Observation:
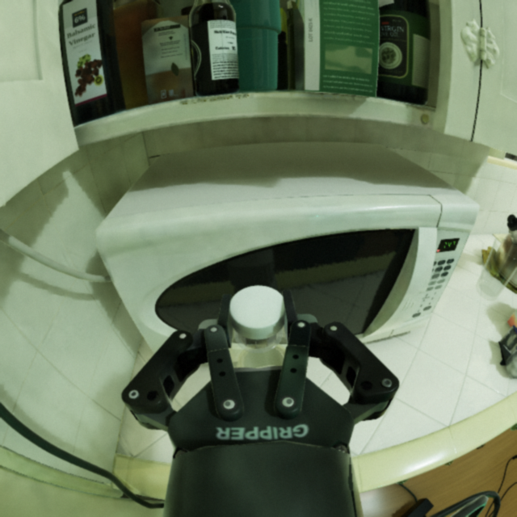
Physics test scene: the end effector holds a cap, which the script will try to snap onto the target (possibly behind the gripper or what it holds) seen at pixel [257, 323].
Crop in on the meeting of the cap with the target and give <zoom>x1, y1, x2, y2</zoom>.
<zoom>220, 280, 320, 380</zoom>
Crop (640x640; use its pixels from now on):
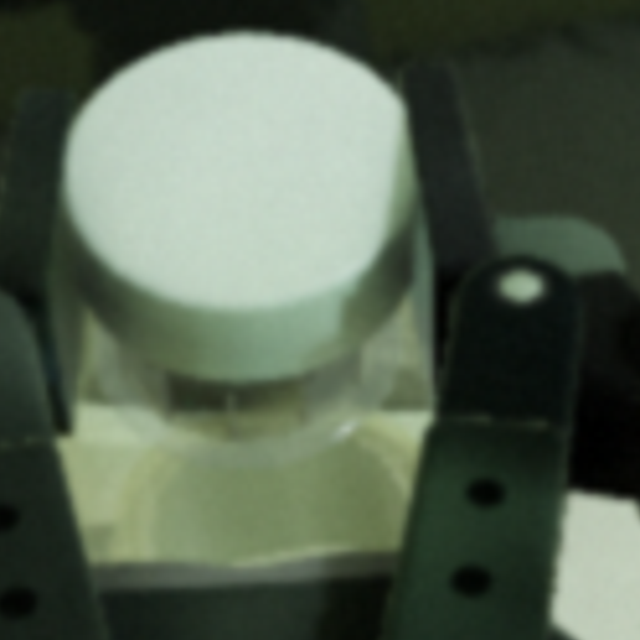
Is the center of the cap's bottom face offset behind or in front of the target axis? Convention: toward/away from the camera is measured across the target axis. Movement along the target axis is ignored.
In front
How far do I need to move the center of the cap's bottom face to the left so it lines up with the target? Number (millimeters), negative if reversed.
+0.7
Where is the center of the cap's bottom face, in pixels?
[245, 236]
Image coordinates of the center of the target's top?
[242, 280]
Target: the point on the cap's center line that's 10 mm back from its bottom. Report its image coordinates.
[241, 180]
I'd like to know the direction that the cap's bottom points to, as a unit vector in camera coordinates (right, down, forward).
[0.04, 0.79, 0.62]
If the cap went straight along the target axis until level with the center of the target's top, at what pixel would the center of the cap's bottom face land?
[250, 311]
